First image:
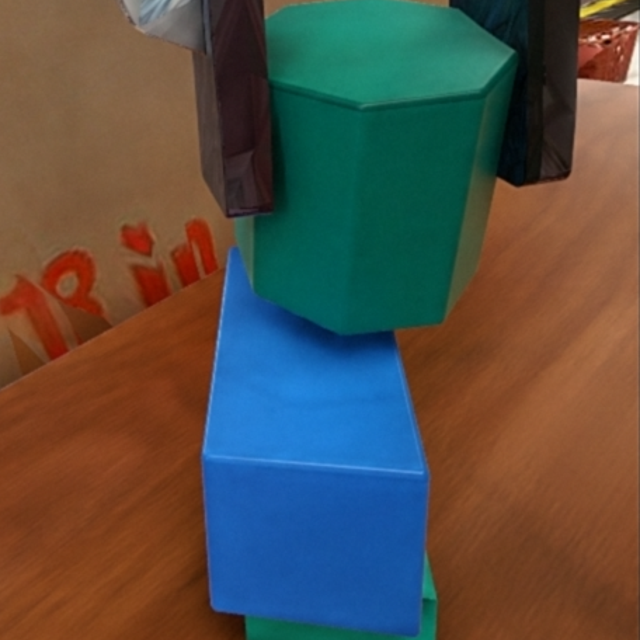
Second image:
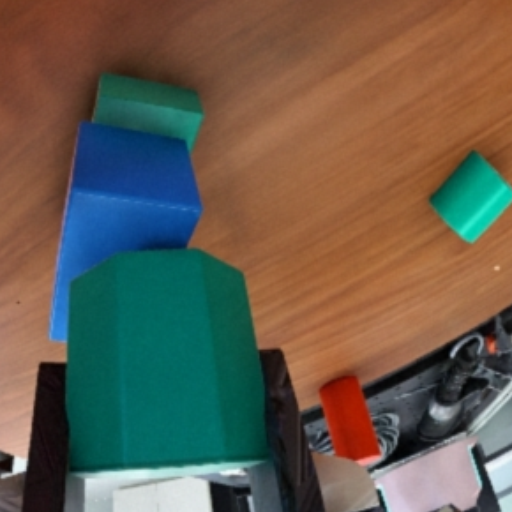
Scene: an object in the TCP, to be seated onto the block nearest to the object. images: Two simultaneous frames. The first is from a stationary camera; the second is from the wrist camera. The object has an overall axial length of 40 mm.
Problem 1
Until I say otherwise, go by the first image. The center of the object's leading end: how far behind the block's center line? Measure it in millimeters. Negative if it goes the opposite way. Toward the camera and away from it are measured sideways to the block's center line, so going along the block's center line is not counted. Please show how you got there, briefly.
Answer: The first image: leading end at x=349, y=253, block at x=304, y=330
The second image: leading end at x=156, y=292, block at x=112, y=287
Let g be the gap along the axis, d the offset away from the first image's camera, and s the offset to the right in the first image
s ≈ 7.4 mm
In the first image it looks 13.4 mm out along the axis: 0.82 g + 0.57 d - 0.02 s = 13.4
In the second image it looks 1.1 mm out along the axis: 0.78 g - 0.6 d + 0.15 s = 1.1
Solving: g = 8.7 mm, d = 11.3 mm
Final answer: 11.3
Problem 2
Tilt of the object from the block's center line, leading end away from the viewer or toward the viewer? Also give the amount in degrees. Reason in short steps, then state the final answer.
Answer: If it were straight, the object would be seen about 61° from end-on
It's seen about 51° from end-on
Its back end leans 61 - 51 = 10° toward the viewer, so its leading end points away from the viewer
Final answer: 10° away
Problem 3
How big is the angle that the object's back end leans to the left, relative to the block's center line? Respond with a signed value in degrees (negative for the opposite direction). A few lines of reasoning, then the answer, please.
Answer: Leading end at x=349, y=253
30 mm back along its center line: x=364, y=102
If it were straight, that would be at x=351, y=89
The difference has a component of 11.8 px to the right
At about 6.71 px/mm, that's 11.8 / 6.71 = 1.8 mm
Its back end leans asin(1.8 / 30) = 3° that way, so its leading end points to the left
Final answer: -3
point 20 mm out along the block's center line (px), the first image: x=302, y=223
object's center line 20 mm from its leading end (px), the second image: x=162, y=377
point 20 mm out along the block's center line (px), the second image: x=112, y=356
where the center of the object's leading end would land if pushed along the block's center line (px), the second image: x=154, y=263
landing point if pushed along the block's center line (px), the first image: x=349, y=297
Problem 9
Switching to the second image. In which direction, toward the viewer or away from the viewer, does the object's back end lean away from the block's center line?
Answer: away
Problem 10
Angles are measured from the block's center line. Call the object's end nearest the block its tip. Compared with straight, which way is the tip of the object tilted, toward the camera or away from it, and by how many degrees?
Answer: Toward the camera, 11°
